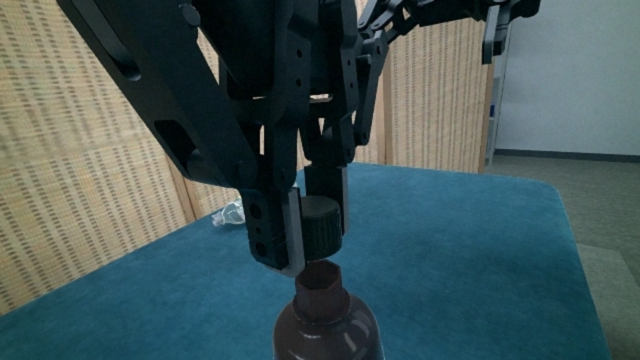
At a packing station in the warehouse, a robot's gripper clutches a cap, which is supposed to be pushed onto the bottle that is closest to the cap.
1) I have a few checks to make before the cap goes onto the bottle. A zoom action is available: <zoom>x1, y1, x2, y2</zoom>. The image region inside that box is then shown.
<zoom>240, 180, 370, 310</zoom>
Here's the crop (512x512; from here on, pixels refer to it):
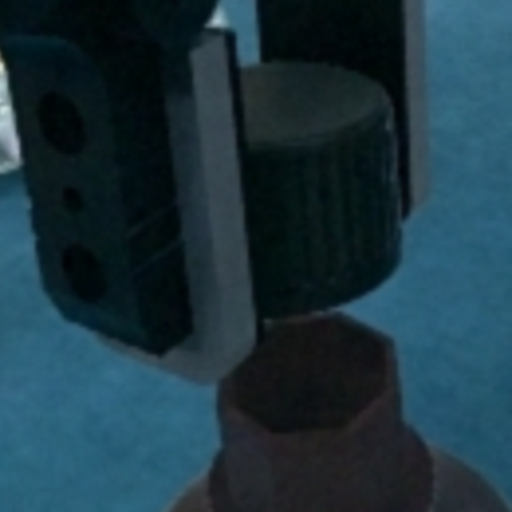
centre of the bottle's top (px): (307,371)
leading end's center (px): (277,250)
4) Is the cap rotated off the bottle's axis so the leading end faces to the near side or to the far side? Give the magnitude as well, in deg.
near side, 4°
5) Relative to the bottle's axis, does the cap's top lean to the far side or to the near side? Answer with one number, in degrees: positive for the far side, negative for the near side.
+4
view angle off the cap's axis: 61°
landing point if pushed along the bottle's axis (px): (293,380)
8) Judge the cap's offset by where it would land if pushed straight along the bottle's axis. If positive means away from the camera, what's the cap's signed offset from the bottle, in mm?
-1 mm
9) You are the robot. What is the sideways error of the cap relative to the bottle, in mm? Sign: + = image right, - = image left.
-2 mm
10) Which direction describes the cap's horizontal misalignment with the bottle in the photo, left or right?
Left
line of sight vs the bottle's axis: 50°
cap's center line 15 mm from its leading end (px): (266,137)
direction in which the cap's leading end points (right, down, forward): [0.08, 0.96, 0.27]
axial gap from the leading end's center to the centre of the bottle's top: 20 mm
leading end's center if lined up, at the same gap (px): (291,242)
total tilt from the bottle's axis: 5°
